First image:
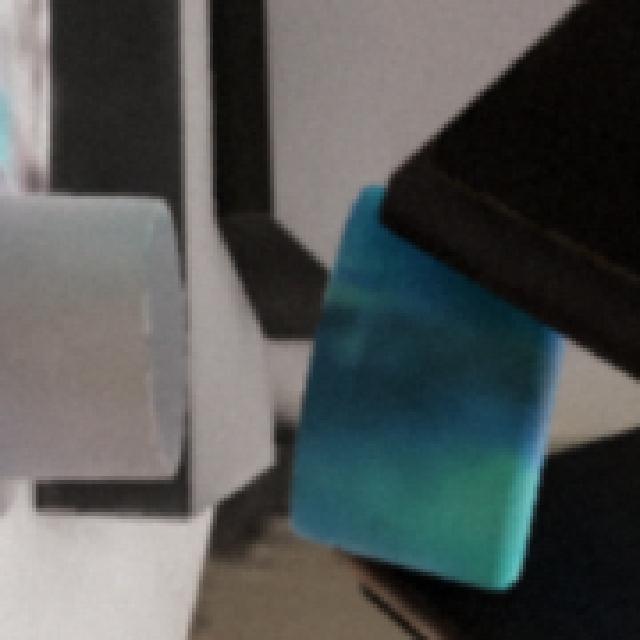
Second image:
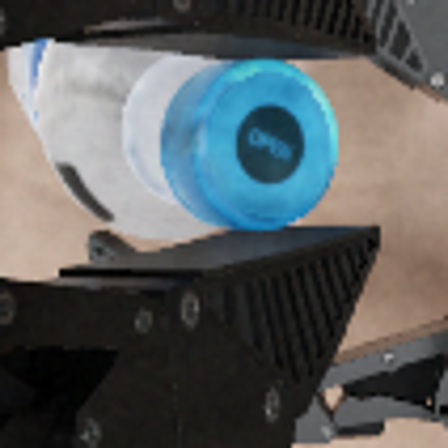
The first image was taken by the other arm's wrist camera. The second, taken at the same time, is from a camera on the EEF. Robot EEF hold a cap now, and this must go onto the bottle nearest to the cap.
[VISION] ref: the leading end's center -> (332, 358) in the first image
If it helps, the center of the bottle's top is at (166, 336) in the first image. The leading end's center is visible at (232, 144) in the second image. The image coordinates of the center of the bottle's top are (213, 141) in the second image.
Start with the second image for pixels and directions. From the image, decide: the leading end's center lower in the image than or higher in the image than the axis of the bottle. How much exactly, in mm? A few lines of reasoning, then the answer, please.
Leading end at (232, 144), bottle at (213, 141)
Gap along the axis ≈ 13.8 mm
Pushed straight on, it lands at (215, 132)
Its miss has a component of 9.1 px toward the top of the picture
Scale that way ≈ 4.97 px/mm
Offset = 9.1 / 4.97 = 1.8 mm
Final answer: 1.8 mm higher

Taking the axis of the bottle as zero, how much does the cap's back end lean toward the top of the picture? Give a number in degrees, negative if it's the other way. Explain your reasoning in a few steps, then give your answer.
Leading end at (232, 144)
10 mm back along its center line: (253, 144)
If it were straight, that would be at (245, 154)
The difference has a component of 8.0 px toward the top of the picture
At about 5.45 px/mm, that's 8.0 / 5.45 = 1.5 mm
Its back end leans asin(1.5 / 10) = 9° that way, so its leading end points toward the bottom of the picture
Final answer: 9
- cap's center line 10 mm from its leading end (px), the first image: (457, 389)
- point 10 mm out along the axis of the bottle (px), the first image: (284, 337)
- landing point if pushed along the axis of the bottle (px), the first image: (168, 356)
